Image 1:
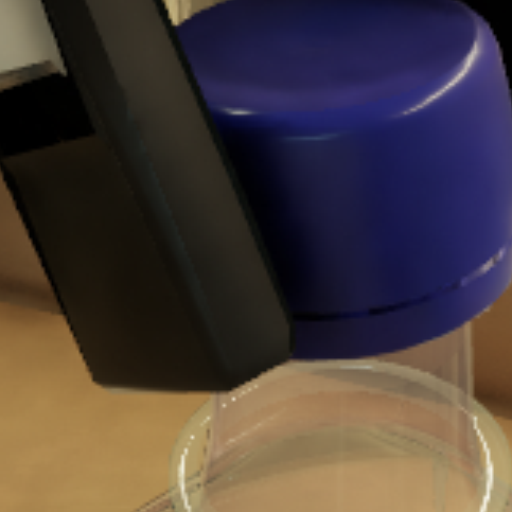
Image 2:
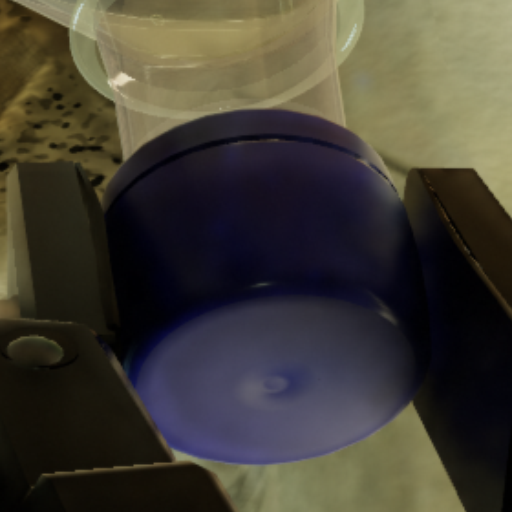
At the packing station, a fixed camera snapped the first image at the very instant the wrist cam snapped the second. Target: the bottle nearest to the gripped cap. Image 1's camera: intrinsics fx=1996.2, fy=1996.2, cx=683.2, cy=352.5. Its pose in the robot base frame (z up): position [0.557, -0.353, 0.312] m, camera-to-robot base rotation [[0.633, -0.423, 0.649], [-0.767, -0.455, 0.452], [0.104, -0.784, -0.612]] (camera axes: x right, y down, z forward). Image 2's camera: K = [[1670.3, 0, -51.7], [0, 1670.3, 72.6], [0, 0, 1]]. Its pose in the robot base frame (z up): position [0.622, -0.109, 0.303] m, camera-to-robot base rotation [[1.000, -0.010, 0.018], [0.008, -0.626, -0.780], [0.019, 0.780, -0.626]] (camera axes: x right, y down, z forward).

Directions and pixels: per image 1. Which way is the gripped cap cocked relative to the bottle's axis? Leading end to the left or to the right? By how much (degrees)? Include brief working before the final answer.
Leading end at [349, 271]
20 mm back along its center line: [321, 60]
If it were straight, that would be at [349, 71]
The difference has a component of 28.0 px to the left
At about 12.5 px/mm, that's 28.0 / 12.5 = 2.2 mm
Its tail end leans asin(2.2 / 20) = 6° that way, so its leading end points to the right
Answer: 6° right

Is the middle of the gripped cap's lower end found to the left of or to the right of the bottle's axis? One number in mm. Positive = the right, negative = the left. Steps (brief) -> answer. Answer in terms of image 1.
Leading end at [349, 271], bottle at [343, 310]
Gap along the axis ≈ 4.7 mm
Pushed straight on, it lands at [349, 314]
Its miss has a component of 6.1 px to the right
Scale that way ≈ 11.45 px/mm
Offset = 6.1 / 11.45 = 0.5 mm
Answer: 0.5

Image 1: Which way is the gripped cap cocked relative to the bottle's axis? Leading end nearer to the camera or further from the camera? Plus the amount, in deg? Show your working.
Leading end at [349, 271]
20 mm back along its center line: [321, 60]
If it were straight, that would be at [349, 71]
The difference has a component of 12.3 px further from the camera
At about 6.28 px/mm, that's 12.3 / 6.28 = 2.0 mm
Its tail end leans asin(2.0 / 20) = 6° that way, so its leading end points nearer to the camera
Answer: 6° nearer

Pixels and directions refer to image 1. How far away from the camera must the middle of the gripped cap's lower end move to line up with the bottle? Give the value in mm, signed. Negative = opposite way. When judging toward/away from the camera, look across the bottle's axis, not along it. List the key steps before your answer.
Image 1: leading end at [349, 271], bottle at [343, 310]
Image 2: leading end at [243, 209], bottle at [237, 167]
Let g be the gap along the axis, d the offset away from image 1's camera, and s the offset to the right in image 1
s ≈ 0.5 mm
In image 1 it looks 3.5 mm out along the axis: 0.8 g + 0.6 d = 3.5
In image 2 it looks 4.3 mm out along the axis: 0.82 g - 0.32 d + 0.47 s = 4.3
Solving: g = 4.8 mm, d = -0.5 mm
Answer: 0.5
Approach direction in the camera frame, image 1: [-0.10, 0.78, 0.61]
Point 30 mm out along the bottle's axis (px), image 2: [279, 435]
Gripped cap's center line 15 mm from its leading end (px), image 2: [264, 326]
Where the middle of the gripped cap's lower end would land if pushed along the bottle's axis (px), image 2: [237, 171]
